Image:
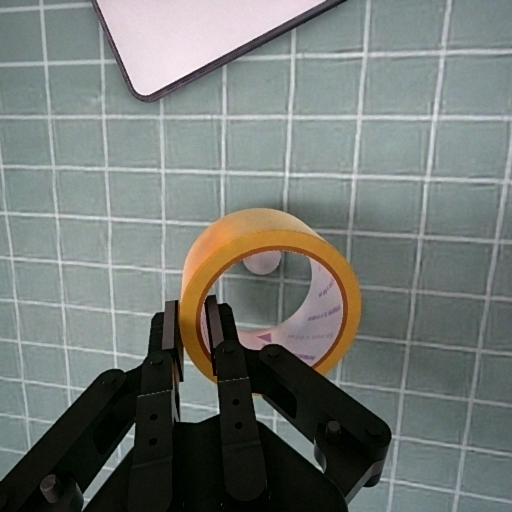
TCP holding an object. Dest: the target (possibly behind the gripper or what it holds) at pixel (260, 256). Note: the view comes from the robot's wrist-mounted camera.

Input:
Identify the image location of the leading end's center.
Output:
x=256, y=280
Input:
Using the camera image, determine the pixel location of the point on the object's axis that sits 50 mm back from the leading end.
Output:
x=272, y=315
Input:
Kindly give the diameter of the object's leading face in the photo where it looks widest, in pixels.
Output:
146 px
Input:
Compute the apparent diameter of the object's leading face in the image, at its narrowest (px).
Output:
133 px
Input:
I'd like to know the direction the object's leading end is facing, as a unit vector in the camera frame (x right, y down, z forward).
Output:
[-0.16, -0.31, 0.94]
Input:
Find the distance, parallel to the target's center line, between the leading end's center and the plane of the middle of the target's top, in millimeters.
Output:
Unclear when looking along the axis: roughly 16 to 44 mm. A side view would help.
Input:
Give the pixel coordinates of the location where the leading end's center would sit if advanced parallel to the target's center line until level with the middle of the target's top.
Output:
x=264, y=269
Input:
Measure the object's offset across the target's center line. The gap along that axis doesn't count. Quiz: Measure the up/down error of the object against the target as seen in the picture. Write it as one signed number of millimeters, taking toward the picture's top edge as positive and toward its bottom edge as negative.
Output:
-9.6 mm
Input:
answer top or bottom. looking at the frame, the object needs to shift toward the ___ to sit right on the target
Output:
top
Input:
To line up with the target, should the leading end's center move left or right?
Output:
Left
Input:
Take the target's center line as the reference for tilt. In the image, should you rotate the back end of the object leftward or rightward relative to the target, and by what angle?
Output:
Leftward, 19.4°
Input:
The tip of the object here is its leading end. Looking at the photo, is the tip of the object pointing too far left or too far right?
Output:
It's pointing too far left.
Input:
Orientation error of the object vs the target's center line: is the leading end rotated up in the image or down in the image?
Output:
Up
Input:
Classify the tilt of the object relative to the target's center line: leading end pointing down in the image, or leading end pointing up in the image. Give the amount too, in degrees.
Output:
Up, 7.8°
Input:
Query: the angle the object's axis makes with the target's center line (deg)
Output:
21.0°
